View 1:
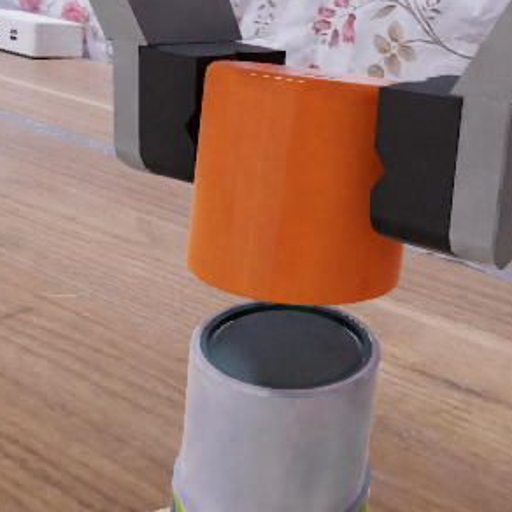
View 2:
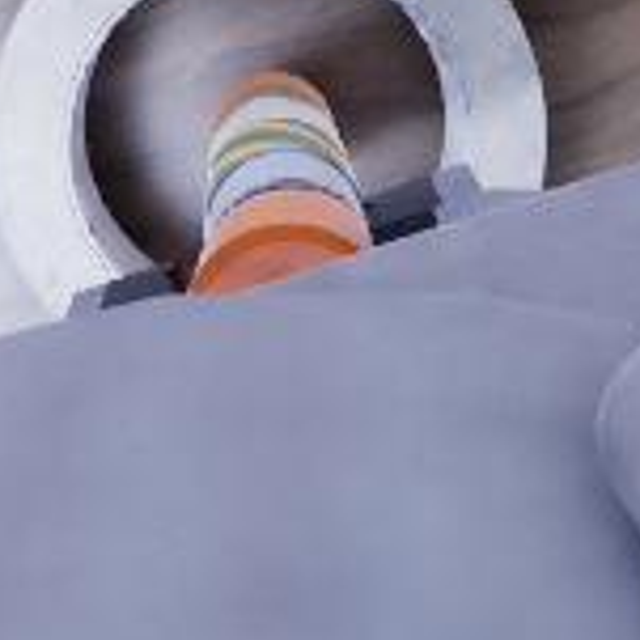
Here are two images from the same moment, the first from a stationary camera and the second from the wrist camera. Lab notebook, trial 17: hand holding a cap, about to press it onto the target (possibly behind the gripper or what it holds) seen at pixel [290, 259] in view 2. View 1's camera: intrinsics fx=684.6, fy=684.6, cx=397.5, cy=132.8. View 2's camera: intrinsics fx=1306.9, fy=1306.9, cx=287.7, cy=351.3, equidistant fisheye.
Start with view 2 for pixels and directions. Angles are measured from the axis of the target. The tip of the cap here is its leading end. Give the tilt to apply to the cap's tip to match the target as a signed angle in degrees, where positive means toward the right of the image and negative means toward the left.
-3.1°
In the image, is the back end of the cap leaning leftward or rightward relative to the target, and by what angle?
Leftward, 3.1°
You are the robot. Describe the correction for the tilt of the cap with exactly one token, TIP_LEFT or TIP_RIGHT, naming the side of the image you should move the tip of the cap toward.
TIP_LEFT
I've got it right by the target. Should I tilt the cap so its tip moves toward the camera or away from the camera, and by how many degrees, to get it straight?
Tip toward the camera, 4.2°
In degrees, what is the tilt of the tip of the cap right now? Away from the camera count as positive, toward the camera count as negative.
+4.2°
